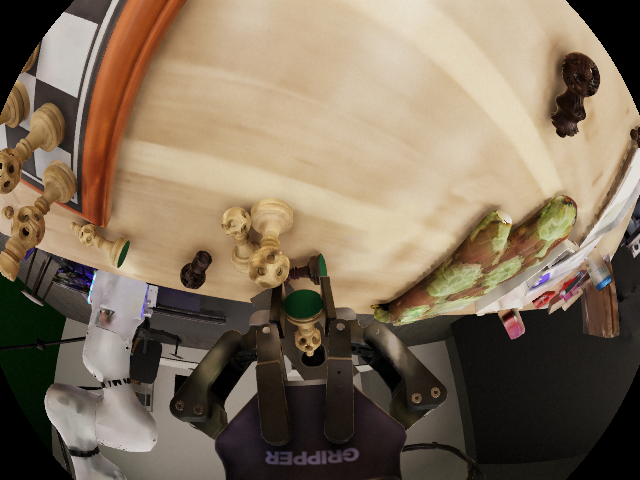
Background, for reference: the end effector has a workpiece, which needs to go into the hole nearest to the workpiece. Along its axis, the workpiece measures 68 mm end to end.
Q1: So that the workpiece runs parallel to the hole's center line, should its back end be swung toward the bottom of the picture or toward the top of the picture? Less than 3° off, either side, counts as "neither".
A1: down
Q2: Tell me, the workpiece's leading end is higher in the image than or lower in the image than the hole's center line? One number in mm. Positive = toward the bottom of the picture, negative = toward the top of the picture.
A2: 0.1
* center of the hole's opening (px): (312, 354)
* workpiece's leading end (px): (309, 354)
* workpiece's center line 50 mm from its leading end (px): (304, 319)
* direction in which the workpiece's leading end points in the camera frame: [0.05, 0.85, 0.52]
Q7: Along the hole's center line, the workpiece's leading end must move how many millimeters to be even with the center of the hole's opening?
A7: Hard to tell when looking along the axis: about 0 to 9 mm. A look from the side would help.
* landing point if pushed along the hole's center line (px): (310, 354)
